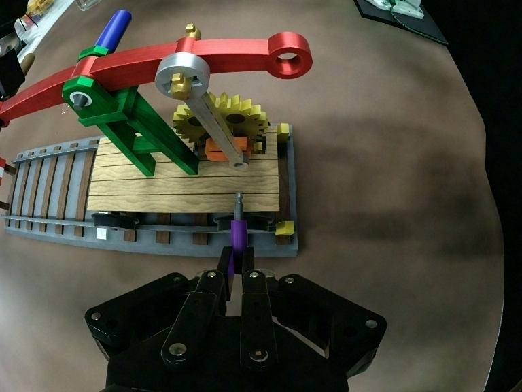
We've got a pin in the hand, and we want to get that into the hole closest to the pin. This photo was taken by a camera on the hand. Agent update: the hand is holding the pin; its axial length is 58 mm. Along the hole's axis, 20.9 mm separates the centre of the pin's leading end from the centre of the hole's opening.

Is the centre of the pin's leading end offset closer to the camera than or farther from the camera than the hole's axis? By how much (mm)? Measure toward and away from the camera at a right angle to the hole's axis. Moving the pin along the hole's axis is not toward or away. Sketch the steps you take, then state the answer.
Leading end at x=238, y=193, hole at x=238, y=165
Gap along the axis ≈ 20.9 mm
Pushed straight in, it lands at x=239, y=166
Its miss has a component of 1.5 px farther from the camera
Scale that way ≈ 0.46 px/mm
Offset = 1.5 / 0.46 = 3.3 mm
Answer: 3.3 mm farther
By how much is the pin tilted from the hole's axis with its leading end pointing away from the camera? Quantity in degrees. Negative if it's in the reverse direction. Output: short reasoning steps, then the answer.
If it were straight, the pin would be seen about 77° from end-on
It's seen about 82° from end-on
Its rear end leans 82 - 77 = 5° farther from the camera, so its leading end points closer to the camera
Answer: -5
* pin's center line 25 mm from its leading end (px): x=238, y=228
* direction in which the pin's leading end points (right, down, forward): [-0.01, -0.99, 0.13]
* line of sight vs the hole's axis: 70°
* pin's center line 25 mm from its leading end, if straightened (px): x=238, y=227
